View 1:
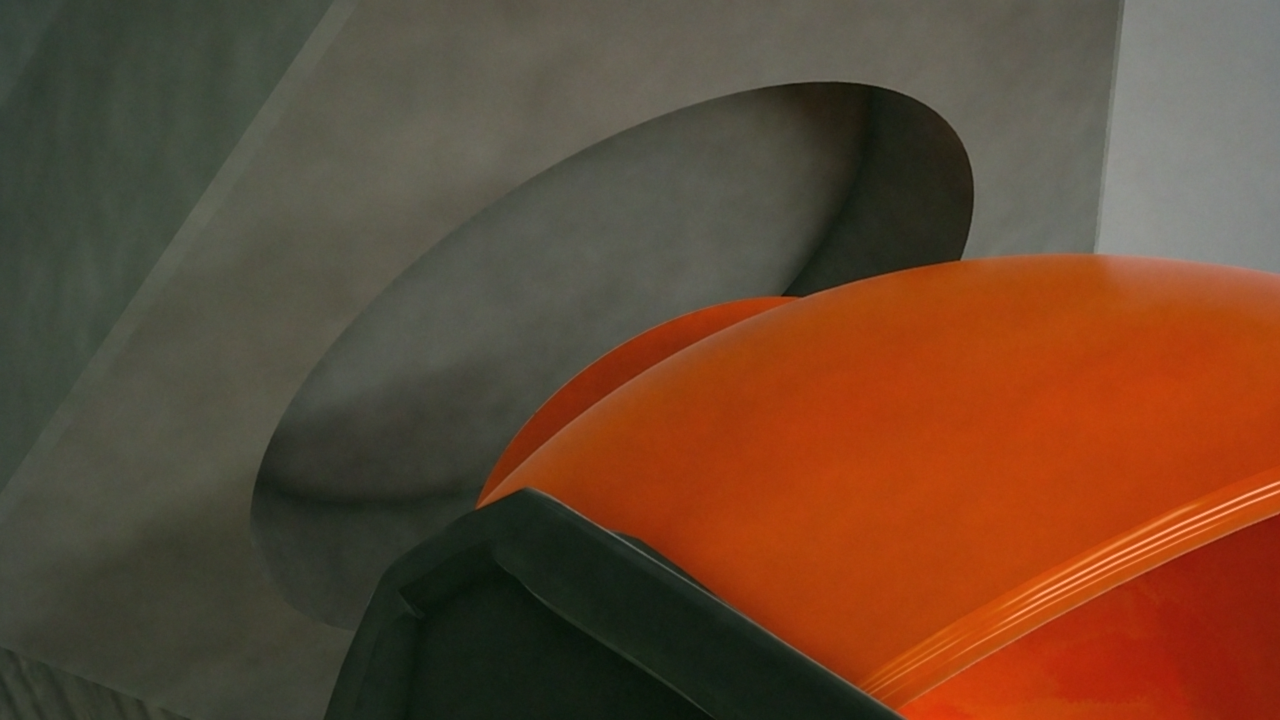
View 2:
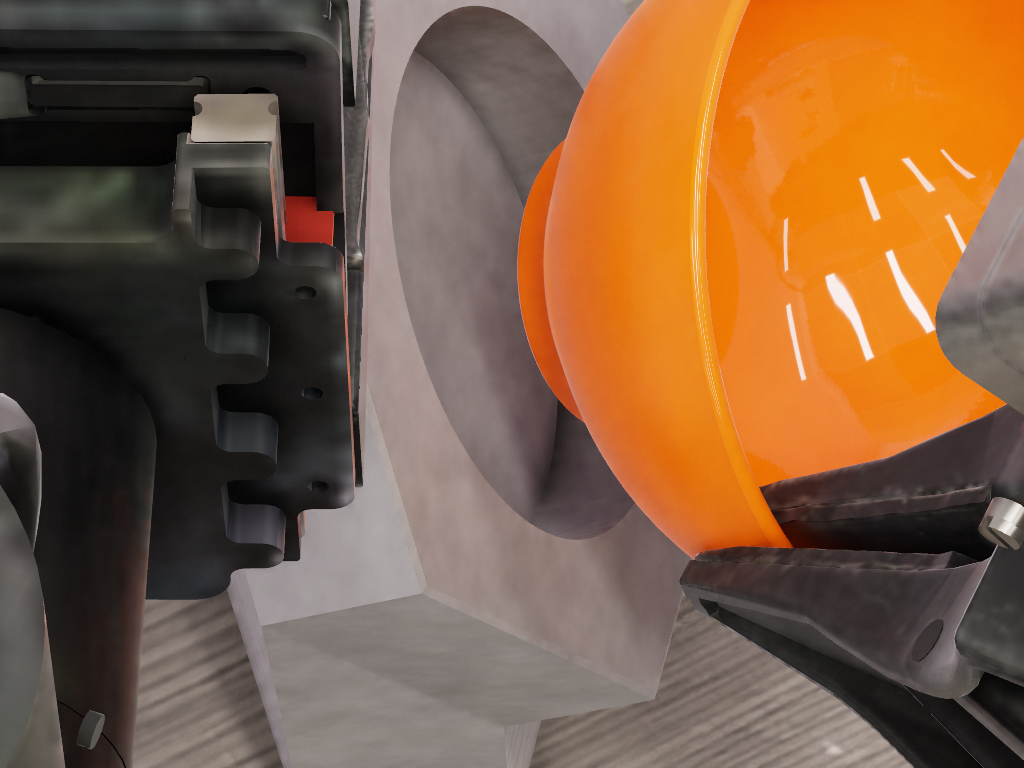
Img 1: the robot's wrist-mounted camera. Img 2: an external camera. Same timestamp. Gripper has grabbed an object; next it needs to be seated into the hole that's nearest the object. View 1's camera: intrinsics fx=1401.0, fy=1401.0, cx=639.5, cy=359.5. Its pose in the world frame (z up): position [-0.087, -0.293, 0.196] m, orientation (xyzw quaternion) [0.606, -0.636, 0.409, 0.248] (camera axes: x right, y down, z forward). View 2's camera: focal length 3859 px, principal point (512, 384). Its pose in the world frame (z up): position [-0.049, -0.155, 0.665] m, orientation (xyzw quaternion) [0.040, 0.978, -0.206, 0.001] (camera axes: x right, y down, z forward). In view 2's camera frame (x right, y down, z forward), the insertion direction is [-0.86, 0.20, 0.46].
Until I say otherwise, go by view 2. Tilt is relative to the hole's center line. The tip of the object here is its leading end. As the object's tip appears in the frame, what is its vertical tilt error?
Tip tilted up
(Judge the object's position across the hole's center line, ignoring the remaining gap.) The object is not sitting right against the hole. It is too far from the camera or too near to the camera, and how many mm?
Too near to the camera, by 4.6 mm.
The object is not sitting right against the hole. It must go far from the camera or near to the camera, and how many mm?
Far from the camera, by 4.6 mm.
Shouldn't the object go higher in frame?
Yes
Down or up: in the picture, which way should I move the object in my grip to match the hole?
up
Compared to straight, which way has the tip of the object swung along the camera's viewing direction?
Away from the camera
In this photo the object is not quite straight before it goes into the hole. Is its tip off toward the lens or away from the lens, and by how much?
Away from the lens, 11°
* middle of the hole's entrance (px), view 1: (639, 398)
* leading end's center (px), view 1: (693, 487)
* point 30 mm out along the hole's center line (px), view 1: (786, 626)
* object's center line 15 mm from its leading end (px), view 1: (764, 597)
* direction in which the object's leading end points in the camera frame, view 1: [-0.41, -0.62, 0.67]
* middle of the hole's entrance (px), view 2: (533, 271)
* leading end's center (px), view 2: (608, 278)
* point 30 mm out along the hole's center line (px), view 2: (701, 230)
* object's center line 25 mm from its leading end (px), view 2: (741, 269)
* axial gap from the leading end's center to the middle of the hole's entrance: 14.8 mm
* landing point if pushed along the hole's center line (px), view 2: (526, 298)
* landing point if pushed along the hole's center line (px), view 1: (622, 377)
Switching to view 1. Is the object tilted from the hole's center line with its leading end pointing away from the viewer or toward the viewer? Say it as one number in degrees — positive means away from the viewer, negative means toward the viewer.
+13
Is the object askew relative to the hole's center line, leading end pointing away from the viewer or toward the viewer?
away
